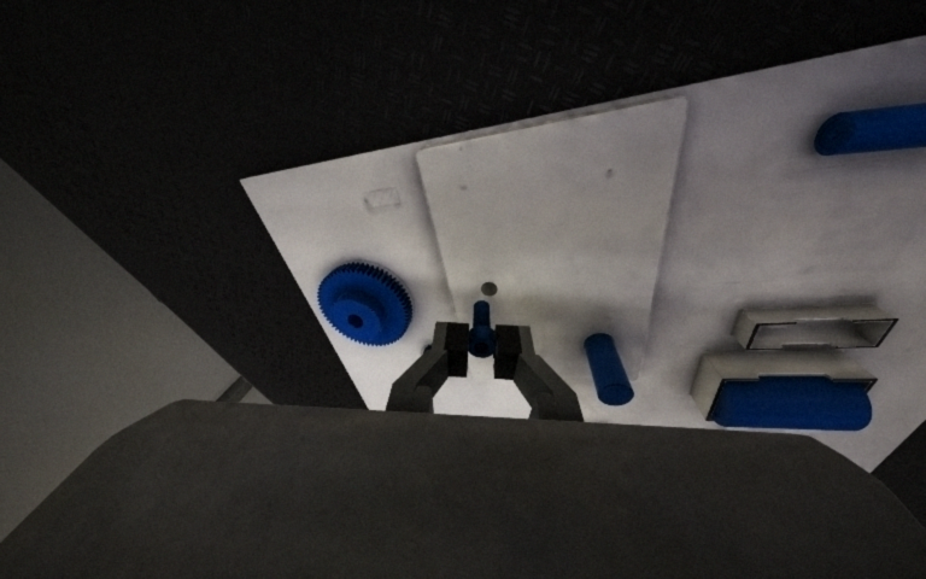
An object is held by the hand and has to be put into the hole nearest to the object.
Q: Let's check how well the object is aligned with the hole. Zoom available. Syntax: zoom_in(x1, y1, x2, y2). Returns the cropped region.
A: zoom_in(420, 250, 550, 380)
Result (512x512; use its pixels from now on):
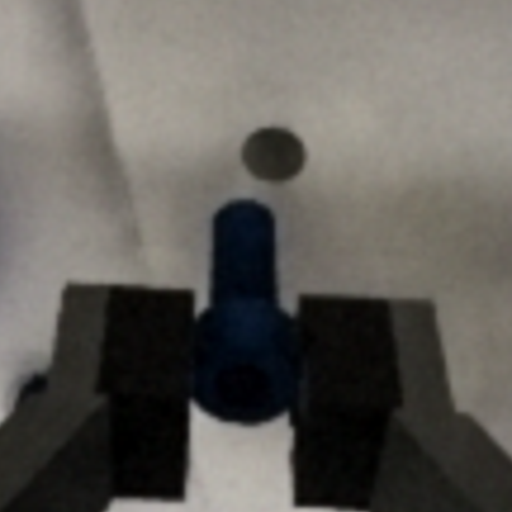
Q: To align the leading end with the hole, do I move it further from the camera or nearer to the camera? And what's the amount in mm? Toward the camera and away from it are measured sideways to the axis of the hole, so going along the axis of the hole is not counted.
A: 0.5 mm nearer
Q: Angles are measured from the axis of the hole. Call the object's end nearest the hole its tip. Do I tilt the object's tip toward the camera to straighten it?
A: No.
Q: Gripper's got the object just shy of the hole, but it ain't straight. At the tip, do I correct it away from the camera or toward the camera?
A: Away
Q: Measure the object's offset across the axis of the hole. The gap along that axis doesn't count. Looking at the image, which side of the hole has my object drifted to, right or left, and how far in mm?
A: Left, 2.4 mm
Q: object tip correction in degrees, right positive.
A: 7
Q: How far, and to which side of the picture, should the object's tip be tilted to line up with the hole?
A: 7° to the right
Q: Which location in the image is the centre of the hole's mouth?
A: [273, 155]
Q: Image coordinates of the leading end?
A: [243, 223]
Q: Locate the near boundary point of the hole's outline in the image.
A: [278, 128]
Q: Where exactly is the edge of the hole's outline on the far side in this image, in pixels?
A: [268, 181]
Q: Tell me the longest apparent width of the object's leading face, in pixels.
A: 62
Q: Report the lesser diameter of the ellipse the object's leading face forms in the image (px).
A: 48
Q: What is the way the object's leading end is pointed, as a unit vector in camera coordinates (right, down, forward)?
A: [0.05, -0.60, 0.80]
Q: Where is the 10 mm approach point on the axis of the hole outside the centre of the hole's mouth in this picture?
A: [266, 195]
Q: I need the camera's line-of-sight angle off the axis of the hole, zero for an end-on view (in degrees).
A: 33
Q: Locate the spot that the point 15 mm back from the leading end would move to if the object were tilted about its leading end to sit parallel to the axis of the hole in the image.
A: [229, 297]
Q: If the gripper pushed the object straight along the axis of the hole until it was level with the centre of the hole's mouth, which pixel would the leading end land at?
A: [256, 155]
